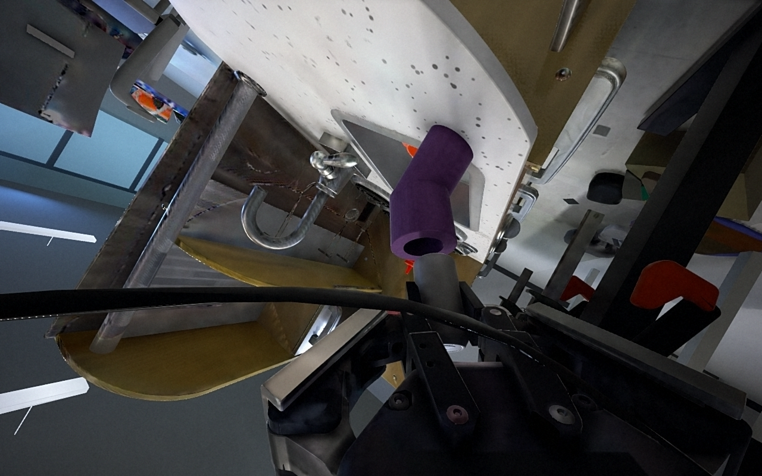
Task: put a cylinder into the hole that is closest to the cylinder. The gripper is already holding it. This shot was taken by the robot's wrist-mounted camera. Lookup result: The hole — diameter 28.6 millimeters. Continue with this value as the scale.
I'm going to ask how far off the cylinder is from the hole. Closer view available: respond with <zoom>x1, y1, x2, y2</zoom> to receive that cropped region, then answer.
<zoom>340, 200, 510, 370</zoom>
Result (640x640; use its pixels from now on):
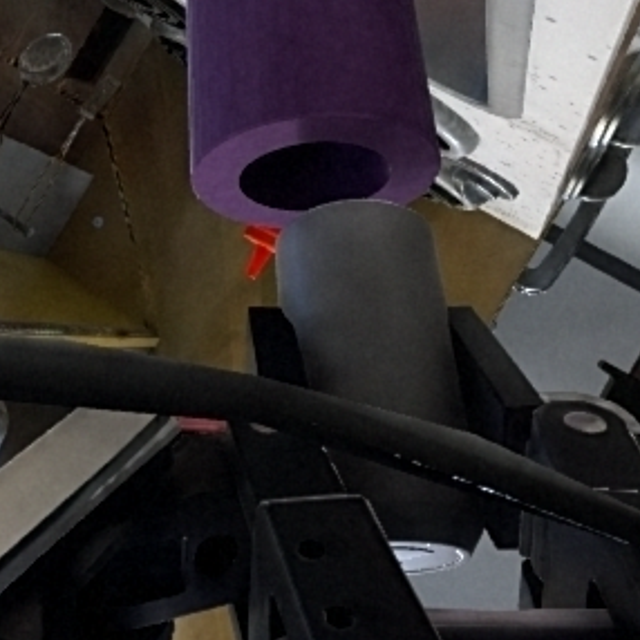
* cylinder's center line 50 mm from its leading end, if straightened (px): (386, 535)
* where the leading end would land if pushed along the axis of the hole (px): (344, 167)
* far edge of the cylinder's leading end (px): (354, 269)
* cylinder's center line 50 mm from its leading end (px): (388, 528)
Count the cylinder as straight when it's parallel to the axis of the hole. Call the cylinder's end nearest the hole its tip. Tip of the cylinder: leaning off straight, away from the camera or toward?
Away
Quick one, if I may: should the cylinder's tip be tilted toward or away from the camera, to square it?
Toward
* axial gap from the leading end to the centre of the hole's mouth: 13 mm
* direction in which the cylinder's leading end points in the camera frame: [0.01, -0.81, 0.58]
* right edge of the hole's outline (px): (391, 171)
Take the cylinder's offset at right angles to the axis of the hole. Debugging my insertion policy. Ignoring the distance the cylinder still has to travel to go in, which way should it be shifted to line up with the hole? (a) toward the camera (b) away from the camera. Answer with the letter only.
b
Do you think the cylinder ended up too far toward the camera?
Yes
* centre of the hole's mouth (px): (314, 178)
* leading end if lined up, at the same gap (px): (320, 244)
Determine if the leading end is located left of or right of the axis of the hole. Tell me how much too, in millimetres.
right, 6 mm
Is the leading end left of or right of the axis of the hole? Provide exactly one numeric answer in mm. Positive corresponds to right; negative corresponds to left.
+6
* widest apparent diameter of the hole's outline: 153 px
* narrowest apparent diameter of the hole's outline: 68 px
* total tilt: 6°
